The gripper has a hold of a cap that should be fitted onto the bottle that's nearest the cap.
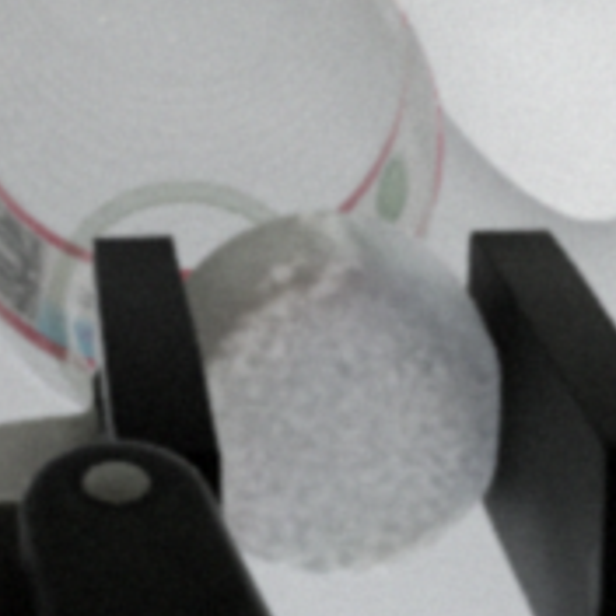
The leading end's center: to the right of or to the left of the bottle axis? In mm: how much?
right, 11.7 mm
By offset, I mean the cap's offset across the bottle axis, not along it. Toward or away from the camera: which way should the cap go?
Away from the camera
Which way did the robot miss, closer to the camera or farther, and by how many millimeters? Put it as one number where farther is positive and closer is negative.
-6.2 mm
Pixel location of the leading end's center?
(317, 363)
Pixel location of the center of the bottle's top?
(186, 362)
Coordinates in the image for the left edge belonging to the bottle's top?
(68, 371)
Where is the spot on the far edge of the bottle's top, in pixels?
(197, 470)
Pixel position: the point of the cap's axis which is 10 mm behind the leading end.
(338, 420)
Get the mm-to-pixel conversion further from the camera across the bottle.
9.8
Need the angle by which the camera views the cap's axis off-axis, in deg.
28 degrees
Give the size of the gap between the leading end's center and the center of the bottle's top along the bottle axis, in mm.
14.6 mm
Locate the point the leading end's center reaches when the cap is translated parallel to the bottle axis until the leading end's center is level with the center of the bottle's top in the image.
(304, 291)
